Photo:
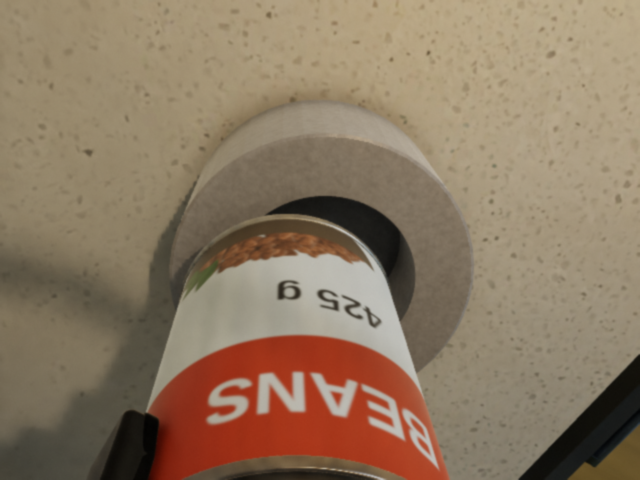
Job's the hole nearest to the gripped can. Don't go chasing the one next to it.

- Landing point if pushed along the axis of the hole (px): x=287, y=269
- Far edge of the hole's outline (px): x=326, y=360

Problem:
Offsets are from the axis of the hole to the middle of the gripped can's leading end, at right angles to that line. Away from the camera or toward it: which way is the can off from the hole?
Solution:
toward

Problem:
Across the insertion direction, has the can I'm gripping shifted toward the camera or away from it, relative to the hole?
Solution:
It has shifted toward the camera.
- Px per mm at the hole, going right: 2.4

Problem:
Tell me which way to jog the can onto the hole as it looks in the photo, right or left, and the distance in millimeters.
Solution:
Right, 14 millimeters

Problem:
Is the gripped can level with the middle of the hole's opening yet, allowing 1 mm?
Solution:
No
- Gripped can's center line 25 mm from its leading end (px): x=287, y=352

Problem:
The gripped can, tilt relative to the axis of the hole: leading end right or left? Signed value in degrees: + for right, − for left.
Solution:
0
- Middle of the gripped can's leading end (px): x=286, y=311
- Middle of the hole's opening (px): x=323, y=283
